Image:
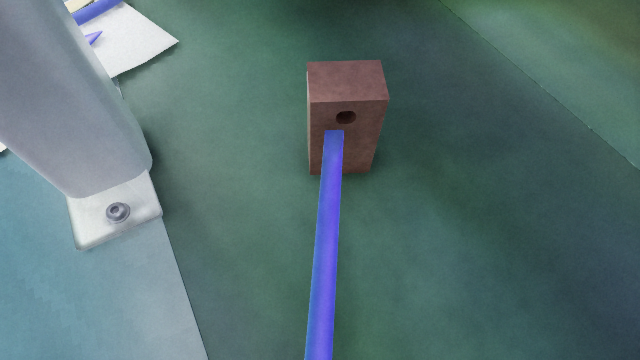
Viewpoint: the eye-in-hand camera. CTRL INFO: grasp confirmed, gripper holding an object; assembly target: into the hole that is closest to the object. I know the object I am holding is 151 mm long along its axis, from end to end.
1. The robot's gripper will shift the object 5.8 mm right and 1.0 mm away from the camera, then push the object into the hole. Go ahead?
Not yet. Tilt the object's tail end 8° right, pivoting on its leading end. Then make that move, and push it straight in.

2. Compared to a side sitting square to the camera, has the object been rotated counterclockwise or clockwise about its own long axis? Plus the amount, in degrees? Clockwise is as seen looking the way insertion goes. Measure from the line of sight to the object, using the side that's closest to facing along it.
Counterclockwise, 7°

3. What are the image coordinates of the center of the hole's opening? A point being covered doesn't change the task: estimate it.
[346, 117]

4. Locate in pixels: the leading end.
[334, 130]

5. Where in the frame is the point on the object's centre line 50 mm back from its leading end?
[326, 237]

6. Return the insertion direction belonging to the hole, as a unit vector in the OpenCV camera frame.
[-0.07, -0.86, 0.51]

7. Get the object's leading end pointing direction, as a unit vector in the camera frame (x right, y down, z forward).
[0.08, -0.85, 0.52]

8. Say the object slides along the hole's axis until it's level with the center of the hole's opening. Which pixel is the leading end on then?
[332, 118]
